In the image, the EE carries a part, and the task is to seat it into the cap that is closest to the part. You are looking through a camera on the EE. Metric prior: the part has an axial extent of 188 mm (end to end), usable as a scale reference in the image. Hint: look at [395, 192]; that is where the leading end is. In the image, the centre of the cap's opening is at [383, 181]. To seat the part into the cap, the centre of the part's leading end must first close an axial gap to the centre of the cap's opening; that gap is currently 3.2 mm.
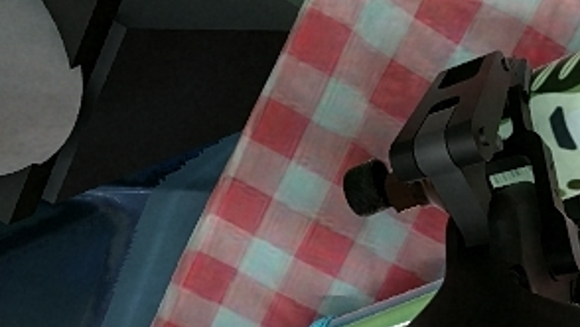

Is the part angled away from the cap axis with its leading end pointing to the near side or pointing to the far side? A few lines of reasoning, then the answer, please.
If it were straight, the part would be seen about 68° from end-on
It's seen about 64° from end-on
Its back end leans 68 - 64 = 4° to the near side, so its leading end points to the far side
=> far side
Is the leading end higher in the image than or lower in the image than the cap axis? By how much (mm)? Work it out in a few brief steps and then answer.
Leading end at [395, 192], cap at [383, 181]
Gap along the axis ≈ 3.2 mm
Pushed straight in, it lands at [390, 195]
Its miss has a component of 14.8 px toward the bottom of the picture
Scale that way ≈ 1.82 px/mm
Offset = 14.8 / 1.82 = 8.1 mm
=> 8.1 mm lower
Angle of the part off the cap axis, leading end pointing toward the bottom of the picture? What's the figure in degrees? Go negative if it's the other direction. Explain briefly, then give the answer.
Leading end at [395, 192]
50 mm back along its center line: [477, 160]
If it were straight, that would be at [477, 157]
The difference has a component of 2.3 px toward the bottom of the picture
At about 1.89 px/mm, that's 2.3 / 1.89 = 1.2 mm
Its back end leans asin(1.2 / 50) = 1° that way, so its leading end points toward the top of the picture
=> -1
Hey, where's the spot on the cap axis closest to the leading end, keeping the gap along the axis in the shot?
[388, 179]
